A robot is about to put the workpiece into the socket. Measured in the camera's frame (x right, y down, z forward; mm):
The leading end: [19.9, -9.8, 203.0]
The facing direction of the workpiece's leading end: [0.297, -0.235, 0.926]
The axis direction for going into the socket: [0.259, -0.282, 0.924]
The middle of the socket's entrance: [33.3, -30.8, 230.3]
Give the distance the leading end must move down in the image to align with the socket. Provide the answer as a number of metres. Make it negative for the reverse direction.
-0.0121

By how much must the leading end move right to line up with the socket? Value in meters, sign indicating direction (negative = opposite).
0.0046

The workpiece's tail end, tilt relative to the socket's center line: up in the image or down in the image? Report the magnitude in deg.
3° up

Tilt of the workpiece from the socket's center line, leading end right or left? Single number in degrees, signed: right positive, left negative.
2
